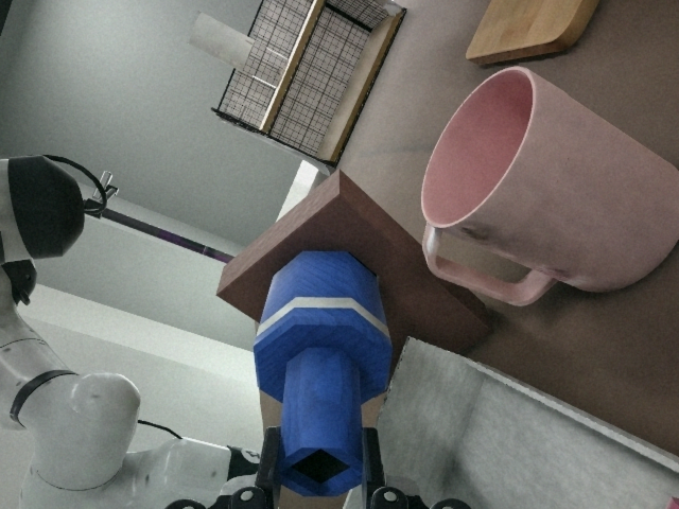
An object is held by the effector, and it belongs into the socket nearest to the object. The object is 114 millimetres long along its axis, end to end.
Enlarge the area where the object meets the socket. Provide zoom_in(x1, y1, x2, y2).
zoom_in(60, 99, 470, 509)
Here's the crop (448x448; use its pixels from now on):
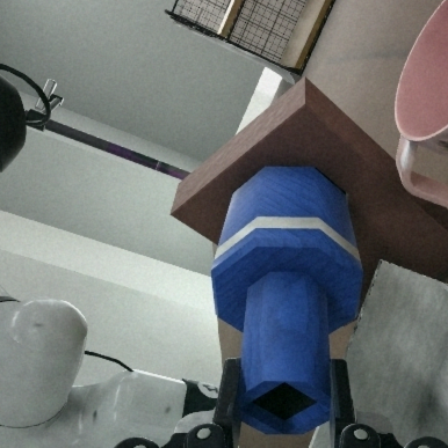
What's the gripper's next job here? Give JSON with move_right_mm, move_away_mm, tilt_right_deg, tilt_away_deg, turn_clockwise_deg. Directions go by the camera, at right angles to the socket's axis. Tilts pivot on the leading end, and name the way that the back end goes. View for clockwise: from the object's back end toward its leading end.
{"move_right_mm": 0.6, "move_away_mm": 3.3, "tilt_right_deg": 0, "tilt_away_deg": 5, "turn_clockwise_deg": 0}
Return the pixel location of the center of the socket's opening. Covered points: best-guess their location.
(290, 211)
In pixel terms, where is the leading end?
(289, 211)
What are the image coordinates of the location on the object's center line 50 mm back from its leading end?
(287, 279)
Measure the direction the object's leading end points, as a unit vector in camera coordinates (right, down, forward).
[-0.01, -0.56, 0.83]
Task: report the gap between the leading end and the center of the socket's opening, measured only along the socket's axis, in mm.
3.4 mm
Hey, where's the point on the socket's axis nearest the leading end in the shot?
(290, 215)
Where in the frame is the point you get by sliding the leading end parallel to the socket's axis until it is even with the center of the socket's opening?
(289, 207)
